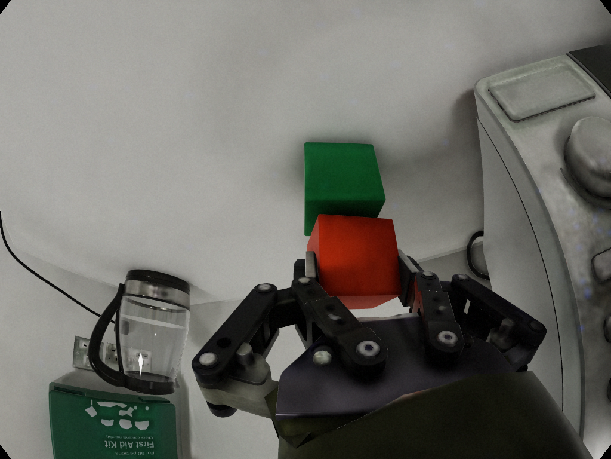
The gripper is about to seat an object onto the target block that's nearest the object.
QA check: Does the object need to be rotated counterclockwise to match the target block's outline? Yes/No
Yes
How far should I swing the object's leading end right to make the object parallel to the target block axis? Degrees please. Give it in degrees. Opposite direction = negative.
0
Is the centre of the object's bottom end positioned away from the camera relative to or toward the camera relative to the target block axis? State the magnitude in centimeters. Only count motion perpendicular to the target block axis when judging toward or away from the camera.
Away, 1.0 cm
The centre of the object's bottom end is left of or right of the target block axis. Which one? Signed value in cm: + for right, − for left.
+0.3
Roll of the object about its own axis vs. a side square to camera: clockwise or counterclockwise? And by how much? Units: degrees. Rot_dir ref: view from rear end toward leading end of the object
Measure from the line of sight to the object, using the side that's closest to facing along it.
Clockwise, 19°
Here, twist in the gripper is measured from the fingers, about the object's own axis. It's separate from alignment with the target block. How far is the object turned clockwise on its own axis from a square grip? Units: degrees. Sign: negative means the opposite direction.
+9
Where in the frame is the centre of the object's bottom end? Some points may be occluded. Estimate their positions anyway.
x=346, y=232
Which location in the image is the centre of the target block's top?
x=341, y=220
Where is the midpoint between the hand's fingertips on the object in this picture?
x=352, y=262
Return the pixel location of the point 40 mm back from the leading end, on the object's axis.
x=350, y=289
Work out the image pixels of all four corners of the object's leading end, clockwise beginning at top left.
x=318, y=212, x=393, y=218, x=367, y=247, x=306, y=245
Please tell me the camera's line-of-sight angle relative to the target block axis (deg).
61°
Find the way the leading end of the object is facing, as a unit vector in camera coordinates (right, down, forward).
[-0.01, -0.89, 0.45]
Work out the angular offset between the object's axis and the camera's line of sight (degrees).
65°
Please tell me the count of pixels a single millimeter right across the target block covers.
1.5
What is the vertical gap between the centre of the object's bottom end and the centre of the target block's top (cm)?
0.5 cm
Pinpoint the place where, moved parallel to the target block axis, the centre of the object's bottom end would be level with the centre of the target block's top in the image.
x=346, y=227
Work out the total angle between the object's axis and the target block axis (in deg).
1°
